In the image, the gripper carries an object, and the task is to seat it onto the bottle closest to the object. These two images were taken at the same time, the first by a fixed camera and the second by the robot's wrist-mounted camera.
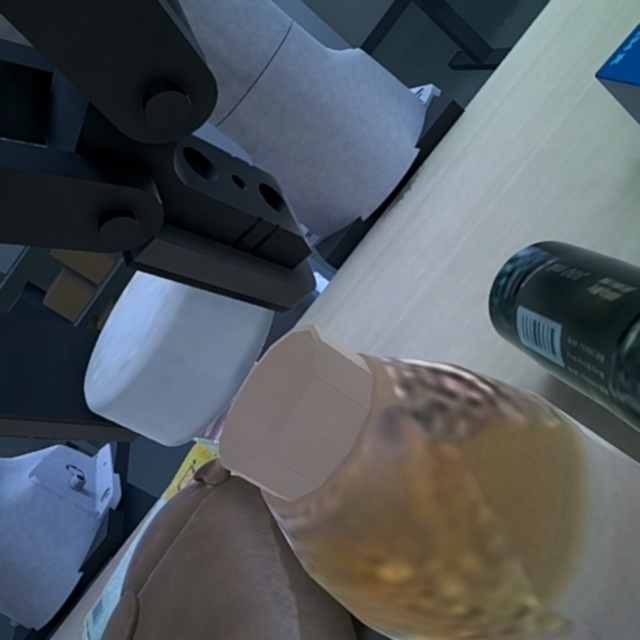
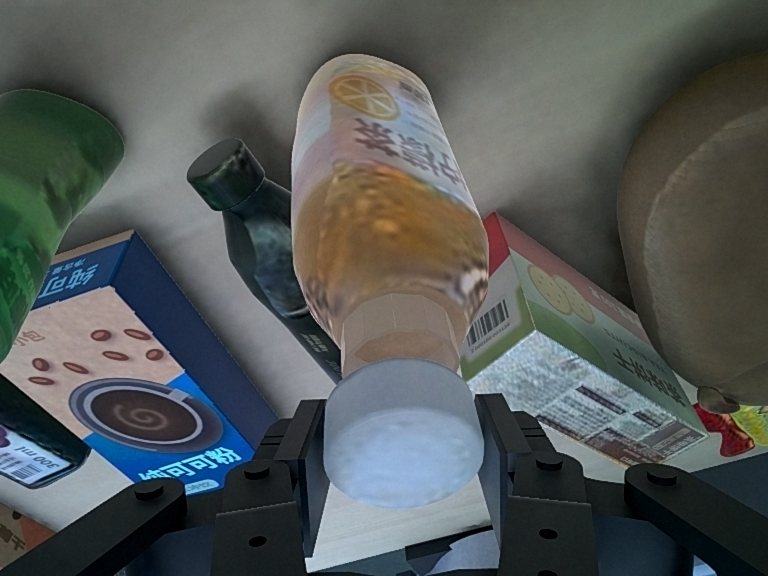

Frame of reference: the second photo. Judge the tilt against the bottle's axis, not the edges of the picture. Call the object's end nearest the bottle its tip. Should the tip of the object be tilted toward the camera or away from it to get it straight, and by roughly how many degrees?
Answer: Toward the camera, 5°
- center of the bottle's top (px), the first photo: [266, 393]
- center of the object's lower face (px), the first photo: [215, 352]
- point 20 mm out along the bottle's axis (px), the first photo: [183, 341]
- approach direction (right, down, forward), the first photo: [0.76, 0.53, 0.37]
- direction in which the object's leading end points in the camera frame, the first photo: [0.76, 0.48, 0.45]
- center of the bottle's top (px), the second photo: [401, 369]
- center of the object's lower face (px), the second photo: [399, 410]
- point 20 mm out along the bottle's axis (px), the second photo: [408, 429]
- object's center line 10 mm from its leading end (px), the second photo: [402, 441]
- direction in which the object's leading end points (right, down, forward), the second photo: [-0.06, -0.59, 0.81]
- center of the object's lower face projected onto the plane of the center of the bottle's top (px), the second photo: [394, 370]
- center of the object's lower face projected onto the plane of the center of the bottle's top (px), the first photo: [272, 388]
